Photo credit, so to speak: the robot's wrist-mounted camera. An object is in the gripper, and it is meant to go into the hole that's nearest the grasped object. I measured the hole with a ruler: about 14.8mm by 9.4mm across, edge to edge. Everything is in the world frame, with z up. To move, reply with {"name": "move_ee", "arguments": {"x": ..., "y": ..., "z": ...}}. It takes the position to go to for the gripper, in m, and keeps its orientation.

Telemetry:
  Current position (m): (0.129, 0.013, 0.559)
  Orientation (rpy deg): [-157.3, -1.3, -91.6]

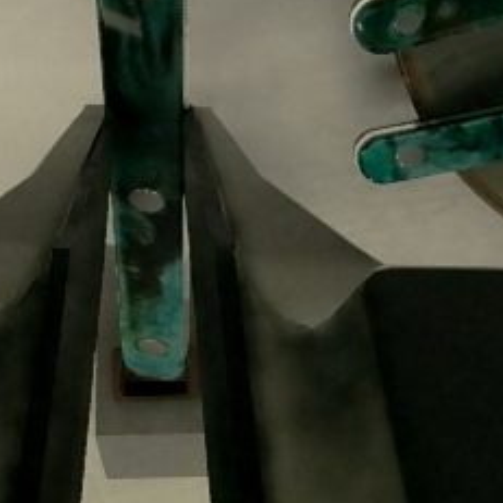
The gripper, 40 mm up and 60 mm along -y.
{"name": "move_ee", "arguments": {"x": 0.129, "y": -0.047, "z": 0.599}}
